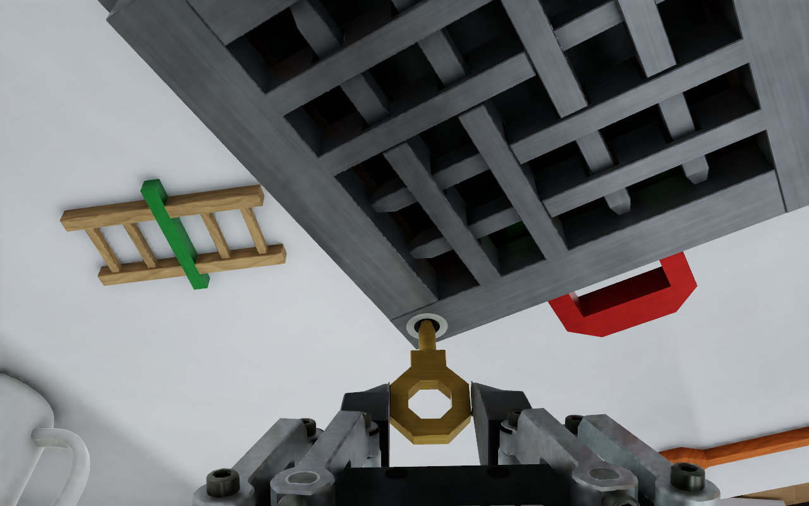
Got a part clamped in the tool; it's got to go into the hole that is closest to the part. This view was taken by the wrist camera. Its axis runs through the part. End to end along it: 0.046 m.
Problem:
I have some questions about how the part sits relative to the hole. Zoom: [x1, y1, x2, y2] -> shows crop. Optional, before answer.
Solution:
[360, 280, 500, 420]
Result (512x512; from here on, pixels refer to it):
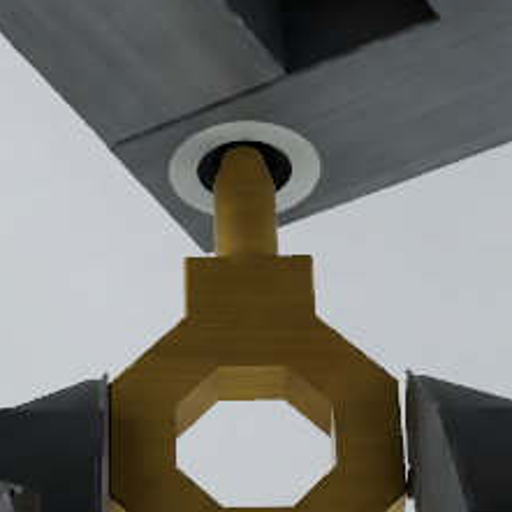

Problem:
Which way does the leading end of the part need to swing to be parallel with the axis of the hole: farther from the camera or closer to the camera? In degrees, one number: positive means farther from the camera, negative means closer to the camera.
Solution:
+4

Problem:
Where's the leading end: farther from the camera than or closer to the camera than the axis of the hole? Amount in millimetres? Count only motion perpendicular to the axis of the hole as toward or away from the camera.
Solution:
3.3 mm closer

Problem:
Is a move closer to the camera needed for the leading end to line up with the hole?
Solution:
No

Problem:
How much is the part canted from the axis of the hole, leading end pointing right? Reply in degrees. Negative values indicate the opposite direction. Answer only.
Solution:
+1
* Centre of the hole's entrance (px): (244, 170)
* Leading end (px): (242, 155)
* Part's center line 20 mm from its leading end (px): (249, 331)
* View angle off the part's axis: 54°
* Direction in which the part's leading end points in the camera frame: [-0.01, -0.75, 0.67]
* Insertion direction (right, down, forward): [-0.02, -0.70, 0.71]

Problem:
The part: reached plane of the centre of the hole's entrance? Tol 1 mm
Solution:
Yes
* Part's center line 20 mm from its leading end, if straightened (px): (251, 323)
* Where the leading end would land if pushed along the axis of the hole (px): (242, 149)
